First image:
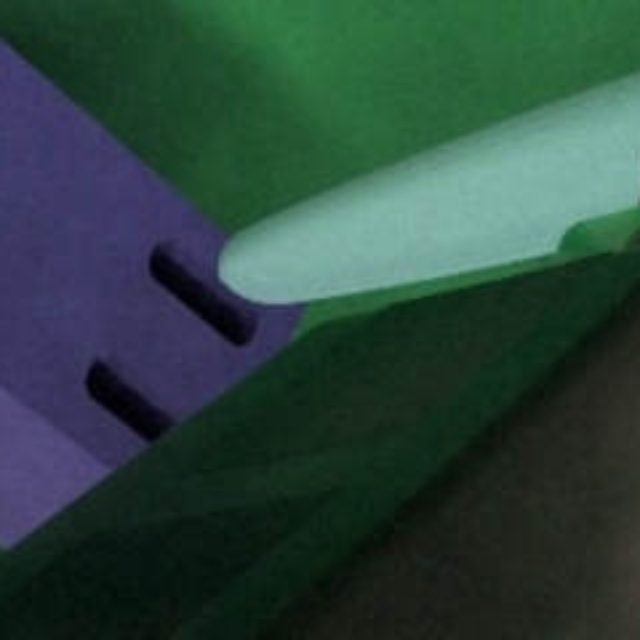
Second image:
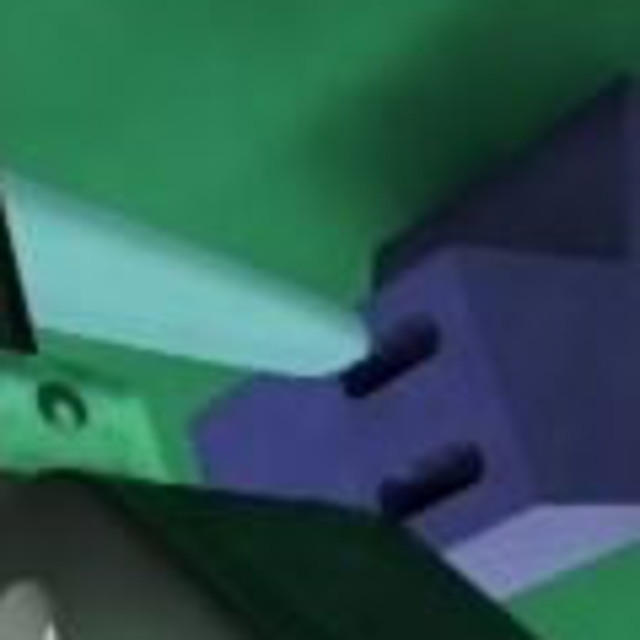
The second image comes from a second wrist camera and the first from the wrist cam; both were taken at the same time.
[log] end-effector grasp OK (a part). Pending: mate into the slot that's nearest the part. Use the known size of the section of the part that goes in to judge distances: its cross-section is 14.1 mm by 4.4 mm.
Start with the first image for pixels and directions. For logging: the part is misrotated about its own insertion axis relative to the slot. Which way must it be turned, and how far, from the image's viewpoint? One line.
clockwise 3 degrees
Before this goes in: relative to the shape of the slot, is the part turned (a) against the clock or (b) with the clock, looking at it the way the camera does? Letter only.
a
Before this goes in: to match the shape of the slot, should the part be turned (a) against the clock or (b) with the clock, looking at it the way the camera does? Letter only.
b
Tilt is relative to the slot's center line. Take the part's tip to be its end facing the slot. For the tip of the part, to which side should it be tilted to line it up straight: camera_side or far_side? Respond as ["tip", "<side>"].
["tip", "far_side"]
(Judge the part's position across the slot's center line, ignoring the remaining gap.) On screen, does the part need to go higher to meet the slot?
No
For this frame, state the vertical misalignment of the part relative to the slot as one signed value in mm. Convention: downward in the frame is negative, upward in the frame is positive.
+0.8 mm
